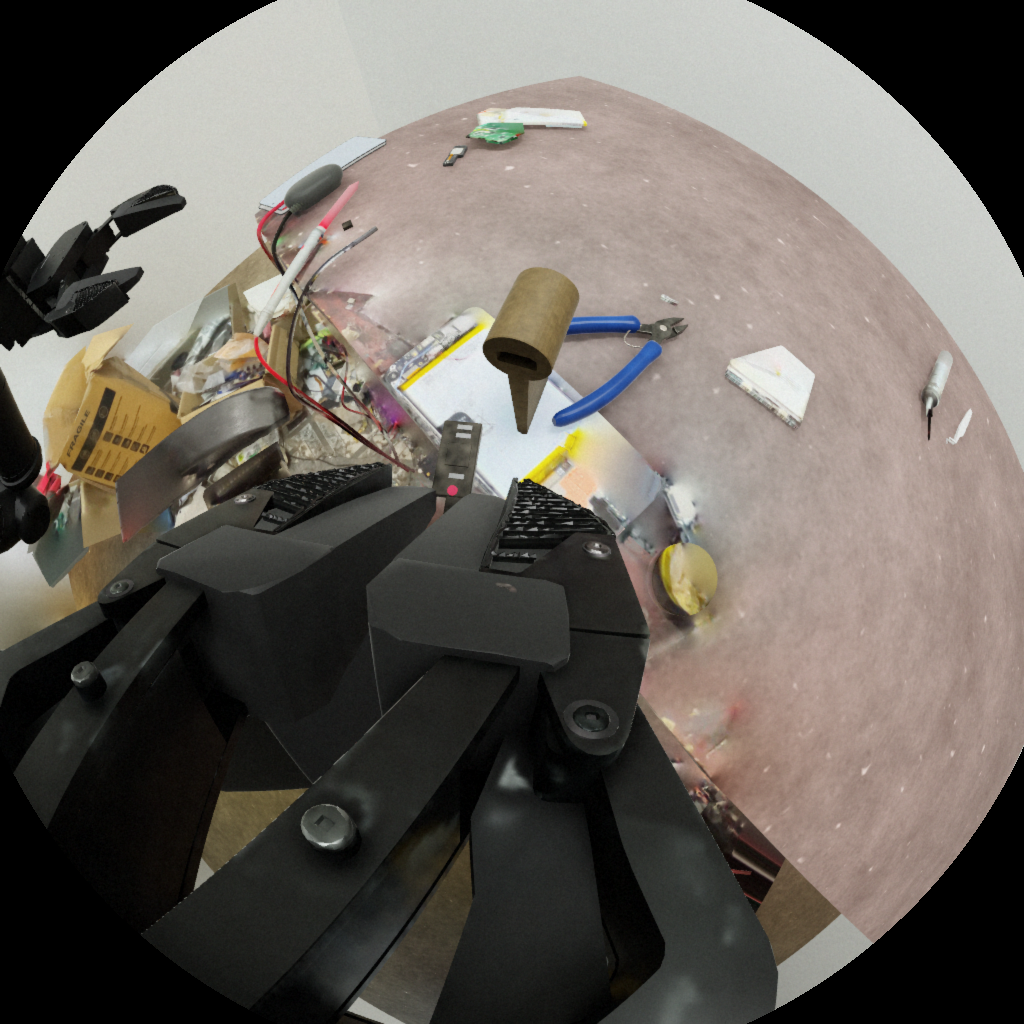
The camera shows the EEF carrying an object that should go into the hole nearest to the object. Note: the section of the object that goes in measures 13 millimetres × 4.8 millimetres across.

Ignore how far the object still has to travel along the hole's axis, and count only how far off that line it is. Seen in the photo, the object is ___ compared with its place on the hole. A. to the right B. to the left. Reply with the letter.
B
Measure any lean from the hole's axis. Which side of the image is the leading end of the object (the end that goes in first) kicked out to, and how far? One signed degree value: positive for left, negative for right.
12.2°
